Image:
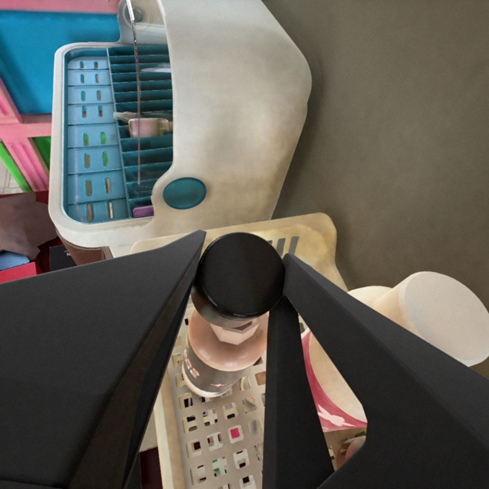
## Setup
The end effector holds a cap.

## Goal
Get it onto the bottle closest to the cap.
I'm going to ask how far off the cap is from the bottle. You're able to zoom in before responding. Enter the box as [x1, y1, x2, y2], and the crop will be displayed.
[150, 250, 300, 400]
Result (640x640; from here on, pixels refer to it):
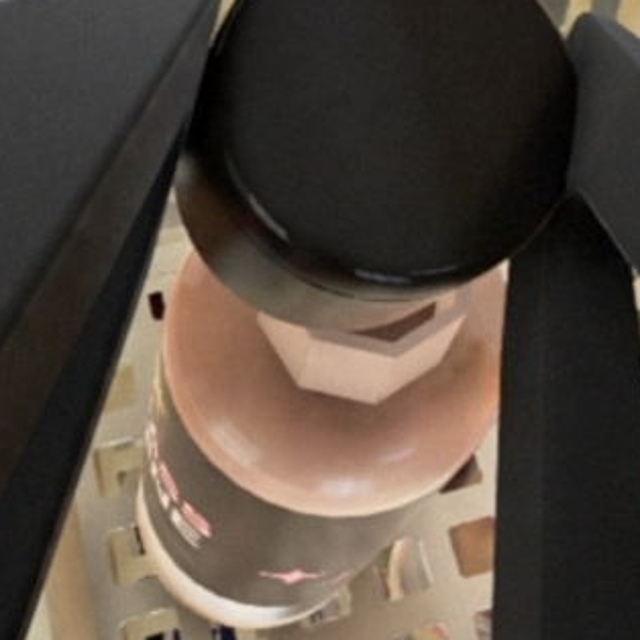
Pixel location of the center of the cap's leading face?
(337, 163)
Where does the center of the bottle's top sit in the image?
(375, 250)
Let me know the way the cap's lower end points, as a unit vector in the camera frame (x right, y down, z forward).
[-0.23, 0.38, 0.90]
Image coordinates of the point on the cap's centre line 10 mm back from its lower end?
(361, 130)
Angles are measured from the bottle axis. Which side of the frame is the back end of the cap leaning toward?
Right
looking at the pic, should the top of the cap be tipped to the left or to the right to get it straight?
left
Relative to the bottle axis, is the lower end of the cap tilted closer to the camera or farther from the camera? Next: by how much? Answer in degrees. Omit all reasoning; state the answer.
9° farther
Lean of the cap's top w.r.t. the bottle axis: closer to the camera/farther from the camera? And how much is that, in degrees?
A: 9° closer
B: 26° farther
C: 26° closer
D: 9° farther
A
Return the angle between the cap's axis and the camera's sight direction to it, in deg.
18
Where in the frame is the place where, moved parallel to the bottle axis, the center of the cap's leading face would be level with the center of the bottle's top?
(309, 280)
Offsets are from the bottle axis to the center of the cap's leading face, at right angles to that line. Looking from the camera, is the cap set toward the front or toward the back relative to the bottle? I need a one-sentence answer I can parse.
It is set toward the front.
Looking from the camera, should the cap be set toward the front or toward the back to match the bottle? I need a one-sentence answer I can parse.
It should be set toward the back.
